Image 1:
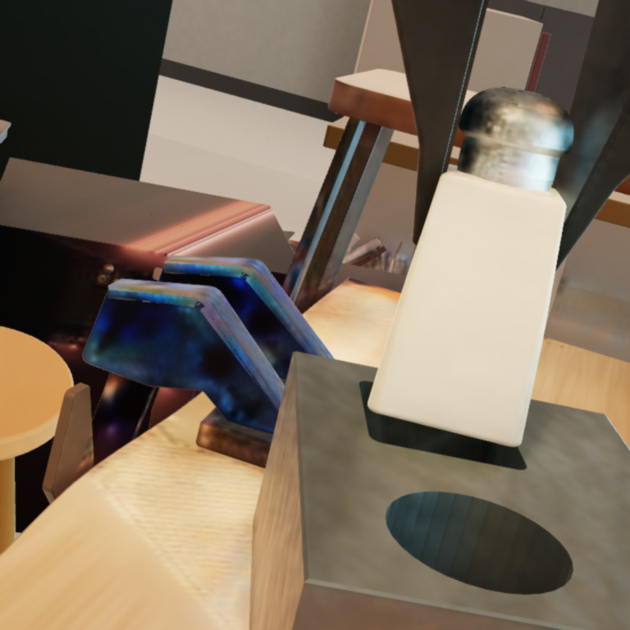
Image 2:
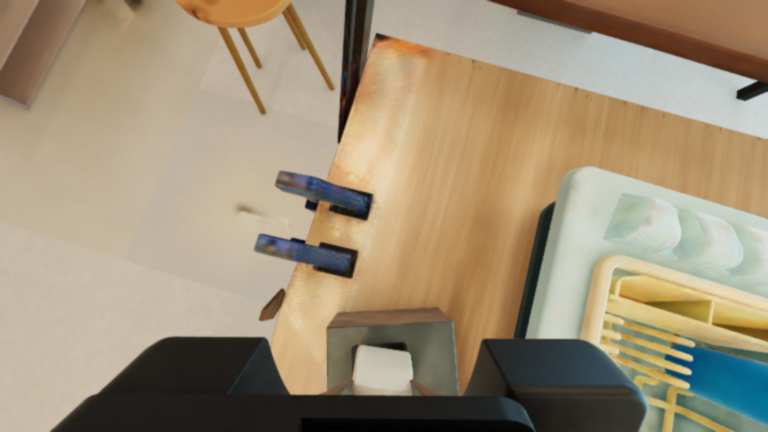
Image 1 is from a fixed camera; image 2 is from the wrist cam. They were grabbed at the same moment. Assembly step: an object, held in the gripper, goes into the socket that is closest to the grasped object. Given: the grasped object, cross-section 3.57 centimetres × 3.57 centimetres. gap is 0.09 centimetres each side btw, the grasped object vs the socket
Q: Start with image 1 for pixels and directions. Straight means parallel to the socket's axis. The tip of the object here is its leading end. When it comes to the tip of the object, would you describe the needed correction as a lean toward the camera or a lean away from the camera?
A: Away
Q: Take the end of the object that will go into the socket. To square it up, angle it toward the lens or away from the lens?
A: Away from the lens
